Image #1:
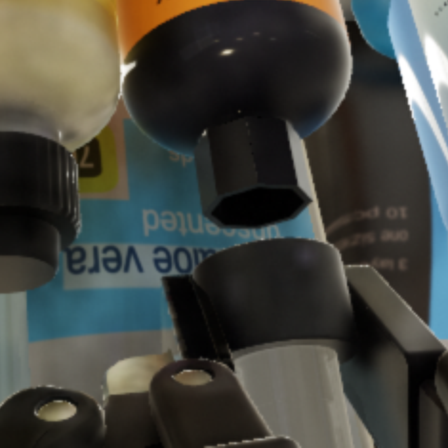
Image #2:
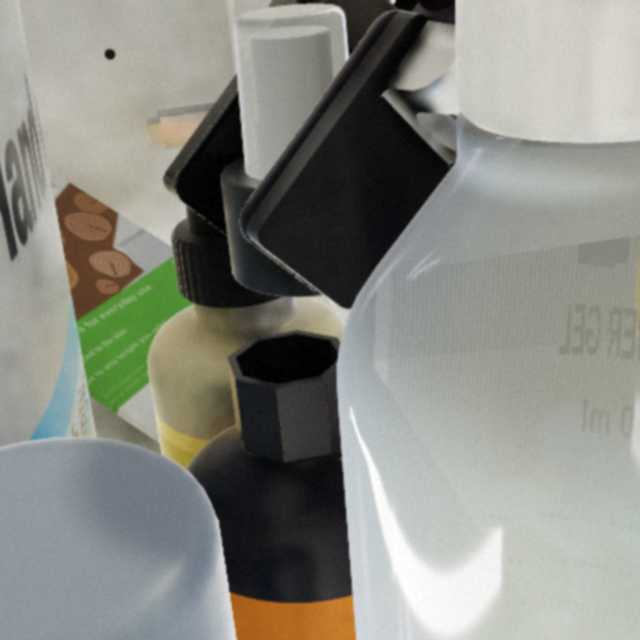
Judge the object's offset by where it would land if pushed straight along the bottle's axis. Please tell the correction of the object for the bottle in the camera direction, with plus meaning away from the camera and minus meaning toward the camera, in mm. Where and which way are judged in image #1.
+6.8 mm
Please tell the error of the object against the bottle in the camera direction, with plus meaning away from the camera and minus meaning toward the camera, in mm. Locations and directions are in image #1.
-6.8 mm
